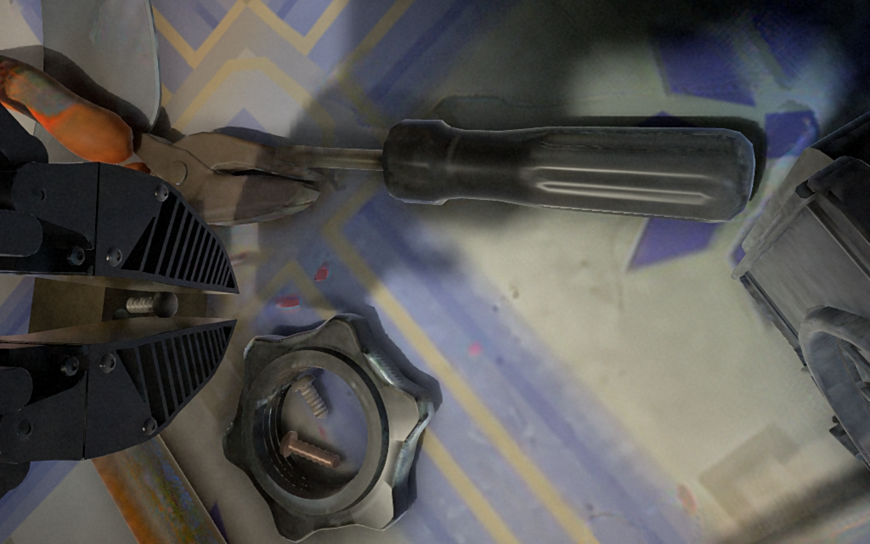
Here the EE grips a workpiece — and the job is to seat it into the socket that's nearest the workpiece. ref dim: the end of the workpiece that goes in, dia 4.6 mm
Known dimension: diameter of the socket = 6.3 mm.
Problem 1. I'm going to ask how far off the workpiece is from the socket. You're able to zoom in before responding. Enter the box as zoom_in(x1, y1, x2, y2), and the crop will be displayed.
zoom_in(80, 260, 190, 370)
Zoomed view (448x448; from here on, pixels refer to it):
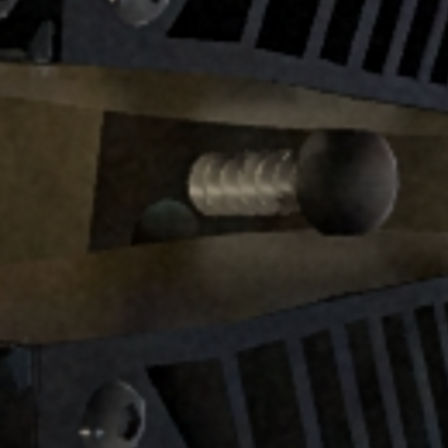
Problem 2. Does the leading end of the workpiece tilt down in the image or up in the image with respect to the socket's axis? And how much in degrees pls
Down, 1°
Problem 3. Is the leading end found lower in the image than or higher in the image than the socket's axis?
Higher
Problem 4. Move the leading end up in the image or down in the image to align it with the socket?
Down
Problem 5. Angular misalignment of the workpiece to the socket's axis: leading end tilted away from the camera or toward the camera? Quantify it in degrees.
0°
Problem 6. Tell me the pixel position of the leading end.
[193, 184]
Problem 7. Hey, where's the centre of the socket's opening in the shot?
[166, 243]
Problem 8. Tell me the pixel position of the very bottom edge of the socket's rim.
[165, 288]
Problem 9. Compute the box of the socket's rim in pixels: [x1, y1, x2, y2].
[130, 200, 201, 287]
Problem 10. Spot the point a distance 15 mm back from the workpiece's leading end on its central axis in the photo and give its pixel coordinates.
[357, 179]
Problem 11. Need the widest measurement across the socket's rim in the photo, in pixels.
87 px
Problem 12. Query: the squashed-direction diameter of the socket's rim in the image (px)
70 px
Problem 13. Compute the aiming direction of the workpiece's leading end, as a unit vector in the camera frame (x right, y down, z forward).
[-0.94, 0.04, 0.35]
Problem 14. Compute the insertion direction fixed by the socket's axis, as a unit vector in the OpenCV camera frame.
[-0.93, 0.02, 0.36]
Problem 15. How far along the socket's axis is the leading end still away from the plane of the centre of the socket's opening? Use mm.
2 mm
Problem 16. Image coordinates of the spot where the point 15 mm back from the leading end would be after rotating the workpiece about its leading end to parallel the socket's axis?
[355, 184]
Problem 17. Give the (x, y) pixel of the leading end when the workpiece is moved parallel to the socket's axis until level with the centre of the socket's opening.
[168, 185]
